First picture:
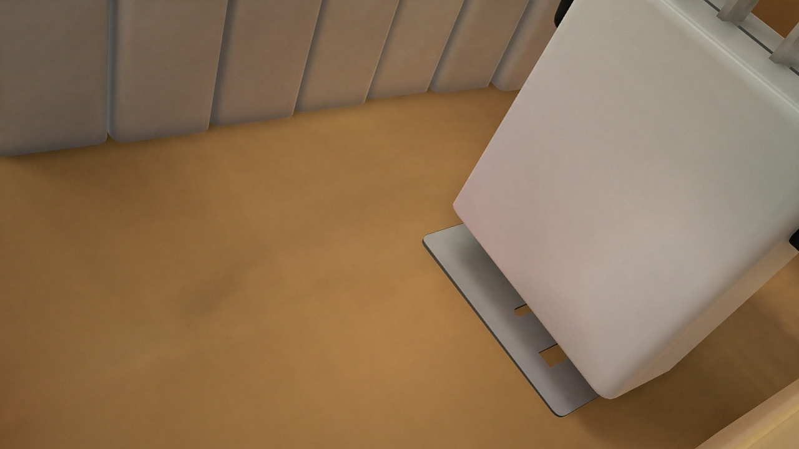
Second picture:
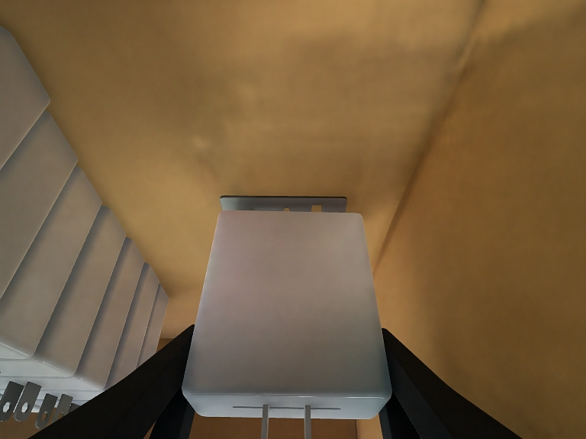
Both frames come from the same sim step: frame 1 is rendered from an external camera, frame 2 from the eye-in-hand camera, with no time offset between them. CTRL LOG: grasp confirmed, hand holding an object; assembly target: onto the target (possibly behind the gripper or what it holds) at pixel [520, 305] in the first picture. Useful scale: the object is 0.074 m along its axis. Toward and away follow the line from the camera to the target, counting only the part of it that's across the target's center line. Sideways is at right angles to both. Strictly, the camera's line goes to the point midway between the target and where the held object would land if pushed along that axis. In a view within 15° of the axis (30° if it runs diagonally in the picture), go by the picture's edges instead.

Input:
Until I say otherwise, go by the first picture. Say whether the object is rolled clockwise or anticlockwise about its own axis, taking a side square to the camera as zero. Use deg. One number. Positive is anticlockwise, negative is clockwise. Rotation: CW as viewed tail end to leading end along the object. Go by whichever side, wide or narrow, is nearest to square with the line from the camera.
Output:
-21

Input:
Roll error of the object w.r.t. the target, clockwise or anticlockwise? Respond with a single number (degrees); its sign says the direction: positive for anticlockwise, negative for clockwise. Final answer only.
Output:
-1

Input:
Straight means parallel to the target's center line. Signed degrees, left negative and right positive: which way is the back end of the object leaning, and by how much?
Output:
+2°

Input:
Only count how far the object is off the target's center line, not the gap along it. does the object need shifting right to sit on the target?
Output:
no

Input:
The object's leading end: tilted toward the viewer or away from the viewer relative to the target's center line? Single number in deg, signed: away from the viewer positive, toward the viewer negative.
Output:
-5

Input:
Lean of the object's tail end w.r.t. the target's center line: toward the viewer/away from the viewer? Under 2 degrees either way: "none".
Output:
Away
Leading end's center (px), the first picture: x=558, y=282
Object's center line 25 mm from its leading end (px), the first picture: x=624, y=200
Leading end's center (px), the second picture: x=290, y=233
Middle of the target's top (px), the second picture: x=283, y=215
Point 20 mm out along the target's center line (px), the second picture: x=282, y=256
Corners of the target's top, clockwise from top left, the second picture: x=218, y=197, x=348, y=197, x=341, y=231, x=227, y=231
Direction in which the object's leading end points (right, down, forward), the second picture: [0.01, -0.74, 0.67]
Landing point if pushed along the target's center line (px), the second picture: x=290, y=211
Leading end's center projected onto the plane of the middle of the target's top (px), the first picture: x=536, y=311

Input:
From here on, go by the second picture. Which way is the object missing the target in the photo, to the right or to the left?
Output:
It's missing it to the right.
